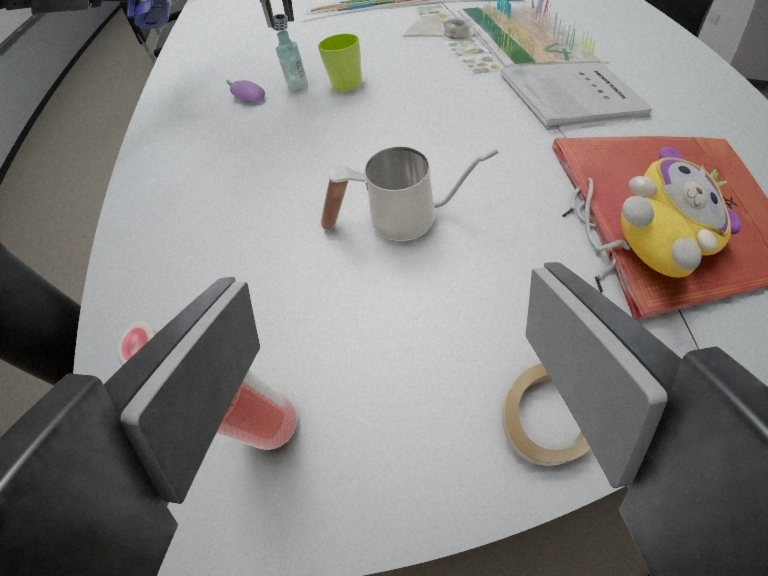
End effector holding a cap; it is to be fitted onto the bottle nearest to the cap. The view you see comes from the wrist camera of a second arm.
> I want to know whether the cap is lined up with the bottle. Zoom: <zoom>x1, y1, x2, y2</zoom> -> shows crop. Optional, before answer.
<zoom>230, 0, 330, 100</zoom>
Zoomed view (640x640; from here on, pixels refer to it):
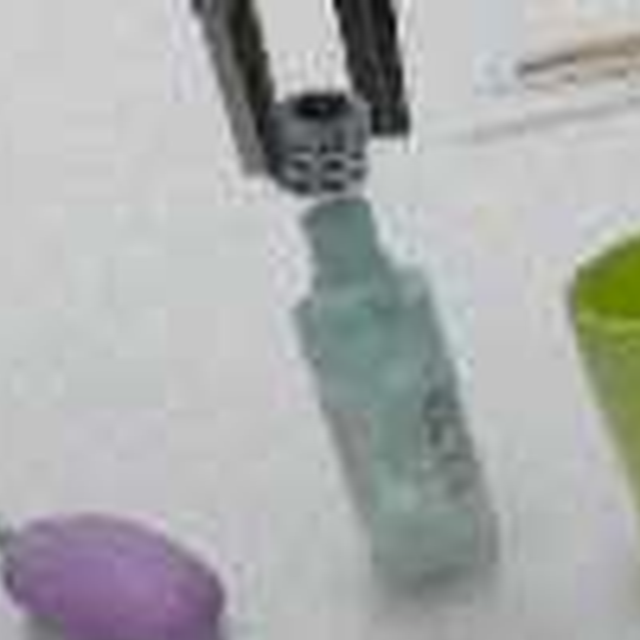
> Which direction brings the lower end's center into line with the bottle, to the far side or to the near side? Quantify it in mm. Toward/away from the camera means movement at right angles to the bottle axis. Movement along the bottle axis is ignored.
Can't tell exactly from this view: somewhere between 14.0 mm to the near side and 8.0 mm to the far side. A closer look or another angle would help.
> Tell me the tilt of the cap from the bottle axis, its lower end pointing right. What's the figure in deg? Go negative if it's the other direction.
-14
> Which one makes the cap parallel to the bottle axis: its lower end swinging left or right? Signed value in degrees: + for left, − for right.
-14
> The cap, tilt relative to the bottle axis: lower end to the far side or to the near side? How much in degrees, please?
13 degrees to the far side
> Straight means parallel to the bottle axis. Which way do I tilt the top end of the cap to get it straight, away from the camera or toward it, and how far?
Away from the camera, 13 degrees
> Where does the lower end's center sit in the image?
[320, 174]
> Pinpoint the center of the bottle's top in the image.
[333, 209]
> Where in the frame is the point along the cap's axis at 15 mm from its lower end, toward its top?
[321, 131]
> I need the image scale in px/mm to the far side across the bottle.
1.2
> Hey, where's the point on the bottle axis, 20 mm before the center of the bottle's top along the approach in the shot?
[315, 149]
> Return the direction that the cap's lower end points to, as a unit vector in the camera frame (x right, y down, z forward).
[-0.19, 0.35, 0.92]
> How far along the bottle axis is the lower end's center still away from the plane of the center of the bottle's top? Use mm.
12.0 mm
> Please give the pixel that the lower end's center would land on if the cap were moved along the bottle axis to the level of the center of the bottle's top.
[331, 210]
